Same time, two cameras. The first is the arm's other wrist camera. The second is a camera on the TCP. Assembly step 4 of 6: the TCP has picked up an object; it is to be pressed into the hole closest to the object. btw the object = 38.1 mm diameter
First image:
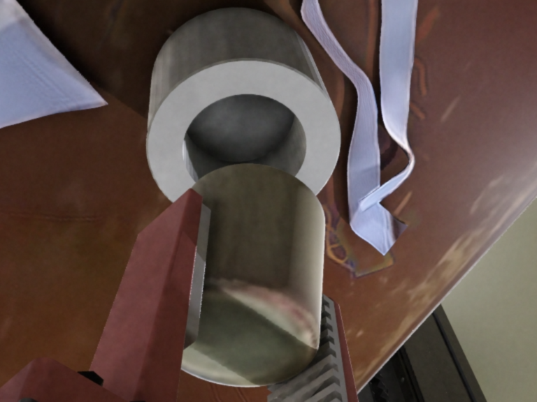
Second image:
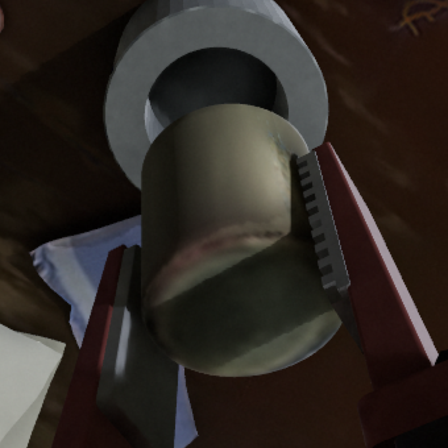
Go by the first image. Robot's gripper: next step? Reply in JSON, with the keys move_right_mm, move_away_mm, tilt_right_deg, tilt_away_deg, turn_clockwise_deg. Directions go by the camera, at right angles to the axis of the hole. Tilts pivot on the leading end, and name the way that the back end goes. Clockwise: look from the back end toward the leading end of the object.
{"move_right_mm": 0.4, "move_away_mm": -0.3, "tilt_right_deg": 13, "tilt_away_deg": -4, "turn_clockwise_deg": 0}
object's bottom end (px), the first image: (254, 216)
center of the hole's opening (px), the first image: (245, 150)
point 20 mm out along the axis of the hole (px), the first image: (251, 186)
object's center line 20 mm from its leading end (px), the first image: (244, 271)
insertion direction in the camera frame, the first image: [-0.11, -0.58, 0.81]
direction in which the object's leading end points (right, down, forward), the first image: [0.10, -0.65, 0.75]
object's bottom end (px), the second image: (226, 171)
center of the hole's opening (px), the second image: (217, 116)
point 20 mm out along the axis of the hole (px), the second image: (221, 145)
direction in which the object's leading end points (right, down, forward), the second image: [-0.10, -0.53, 0.84]
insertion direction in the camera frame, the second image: [-0.07, -0.32, 0.94]
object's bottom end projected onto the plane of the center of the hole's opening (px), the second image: (217, 118)
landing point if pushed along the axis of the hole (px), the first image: (243, 151)
